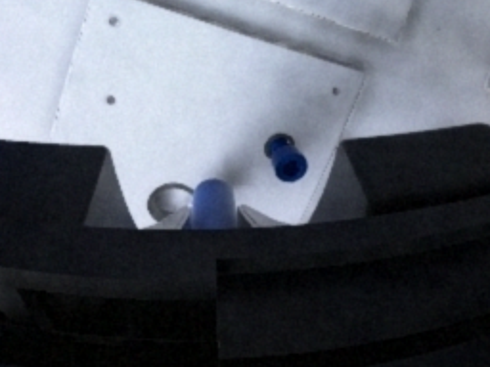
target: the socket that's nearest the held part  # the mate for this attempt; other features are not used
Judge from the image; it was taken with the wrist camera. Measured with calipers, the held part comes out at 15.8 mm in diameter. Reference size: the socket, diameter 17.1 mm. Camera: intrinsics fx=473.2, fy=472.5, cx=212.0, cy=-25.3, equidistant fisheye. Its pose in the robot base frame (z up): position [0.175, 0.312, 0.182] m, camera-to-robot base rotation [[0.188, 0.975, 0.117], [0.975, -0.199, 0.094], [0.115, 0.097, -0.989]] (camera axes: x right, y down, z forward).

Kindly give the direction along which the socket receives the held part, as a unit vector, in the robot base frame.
[0.00, 0.00, -1.00]
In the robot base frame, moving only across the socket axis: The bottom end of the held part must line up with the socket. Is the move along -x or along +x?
+x
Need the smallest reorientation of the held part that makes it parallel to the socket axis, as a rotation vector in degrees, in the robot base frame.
[-4, 11, 0]
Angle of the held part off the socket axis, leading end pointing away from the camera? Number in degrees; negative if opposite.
11
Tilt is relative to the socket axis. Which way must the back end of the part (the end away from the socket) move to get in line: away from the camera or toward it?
Away from the camera
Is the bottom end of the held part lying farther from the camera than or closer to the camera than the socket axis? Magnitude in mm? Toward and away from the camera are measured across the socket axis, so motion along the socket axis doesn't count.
closer, 8 mm
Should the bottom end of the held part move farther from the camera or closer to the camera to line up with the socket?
farther
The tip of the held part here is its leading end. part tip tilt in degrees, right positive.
4
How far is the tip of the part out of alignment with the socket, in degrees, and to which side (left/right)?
4 degrees, right
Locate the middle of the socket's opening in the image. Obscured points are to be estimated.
(174, 205)
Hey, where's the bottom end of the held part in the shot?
(213, 196)
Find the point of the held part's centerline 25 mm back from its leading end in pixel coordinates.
(214, 223)
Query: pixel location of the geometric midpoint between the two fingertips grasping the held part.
(212, 215)
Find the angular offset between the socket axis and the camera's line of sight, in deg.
33 degrees
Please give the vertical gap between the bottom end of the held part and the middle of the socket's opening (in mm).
9 mm
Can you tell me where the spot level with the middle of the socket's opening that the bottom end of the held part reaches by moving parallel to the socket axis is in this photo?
(210, 184)
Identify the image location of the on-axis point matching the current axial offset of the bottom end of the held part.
(175, 218)
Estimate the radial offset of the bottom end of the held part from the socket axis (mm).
18 mm
